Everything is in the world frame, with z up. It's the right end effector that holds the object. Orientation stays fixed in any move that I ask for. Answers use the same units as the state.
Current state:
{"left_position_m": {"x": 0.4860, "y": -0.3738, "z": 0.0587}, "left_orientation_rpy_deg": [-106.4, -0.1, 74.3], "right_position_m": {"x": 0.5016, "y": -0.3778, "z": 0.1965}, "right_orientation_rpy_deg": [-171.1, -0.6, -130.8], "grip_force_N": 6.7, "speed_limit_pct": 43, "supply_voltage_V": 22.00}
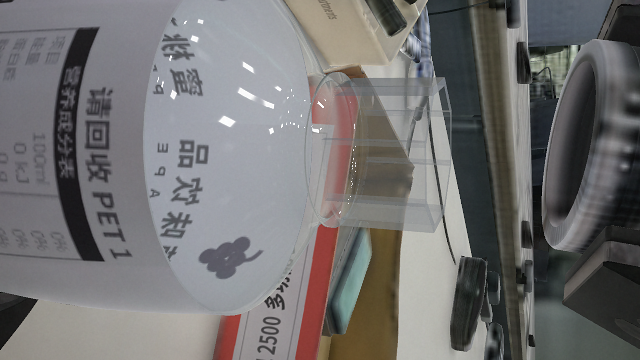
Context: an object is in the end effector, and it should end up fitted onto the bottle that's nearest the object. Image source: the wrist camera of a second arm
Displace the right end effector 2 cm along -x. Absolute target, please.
{"x": 0.4816, "y": -0.3778, "z": 0.1965}
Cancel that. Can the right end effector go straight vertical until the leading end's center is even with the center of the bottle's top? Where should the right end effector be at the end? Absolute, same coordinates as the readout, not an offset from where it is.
{"x": 0.5016, "y": -0.3778, "z": 0.1766}
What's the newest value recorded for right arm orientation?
[-171.1, -0.6, -130.8]
